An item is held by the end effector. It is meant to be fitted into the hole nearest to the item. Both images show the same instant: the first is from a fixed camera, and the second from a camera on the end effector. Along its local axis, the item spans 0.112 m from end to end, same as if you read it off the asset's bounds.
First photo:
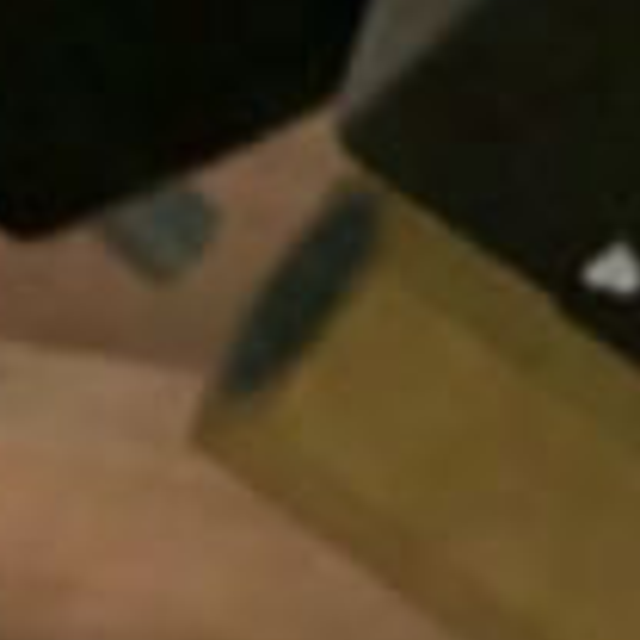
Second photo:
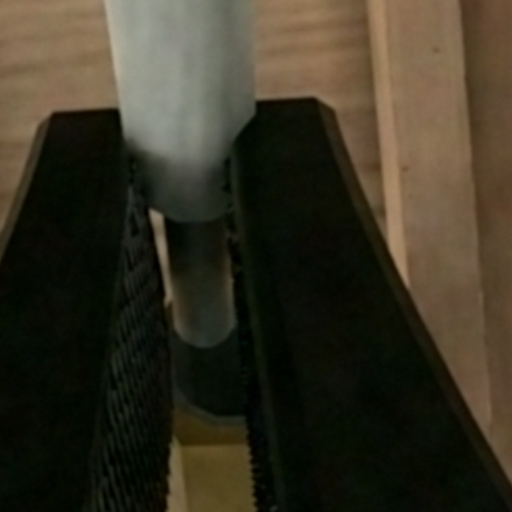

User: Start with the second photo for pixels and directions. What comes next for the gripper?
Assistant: Swing the item's back end 6° farther from the camera, pivoting on its leading end. Move the item 2.0 mm right. Then push it straight in.
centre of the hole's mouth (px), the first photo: (301, 294)
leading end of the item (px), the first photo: (187, 249)
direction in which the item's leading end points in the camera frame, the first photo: [0.71, 0.61, 0.34]
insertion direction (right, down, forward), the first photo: [0.78, 0.56, 0.28]
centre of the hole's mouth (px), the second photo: (231, 361)
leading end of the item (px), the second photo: (204, 321)
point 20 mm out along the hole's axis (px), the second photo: (224, 215)
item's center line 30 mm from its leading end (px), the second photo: (187, 98)
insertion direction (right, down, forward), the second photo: [0.06, 0.69, 0.72]
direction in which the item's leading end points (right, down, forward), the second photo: [0.06, 0.61, 0.79]
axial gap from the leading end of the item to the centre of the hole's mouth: 6.0 mm
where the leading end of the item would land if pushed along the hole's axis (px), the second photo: (207, 360)
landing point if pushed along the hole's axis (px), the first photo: (290, 325)

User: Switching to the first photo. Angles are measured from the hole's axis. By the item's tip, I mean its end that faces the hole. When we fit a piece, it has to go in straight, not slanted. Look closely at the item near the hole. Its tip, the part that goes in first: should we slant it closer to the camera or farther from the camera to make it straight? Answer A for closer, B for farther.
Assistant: A

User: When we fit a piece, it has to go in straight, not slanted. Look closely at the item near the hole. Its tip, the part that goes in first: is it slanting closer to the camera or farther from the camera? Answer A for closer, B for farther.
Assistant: B
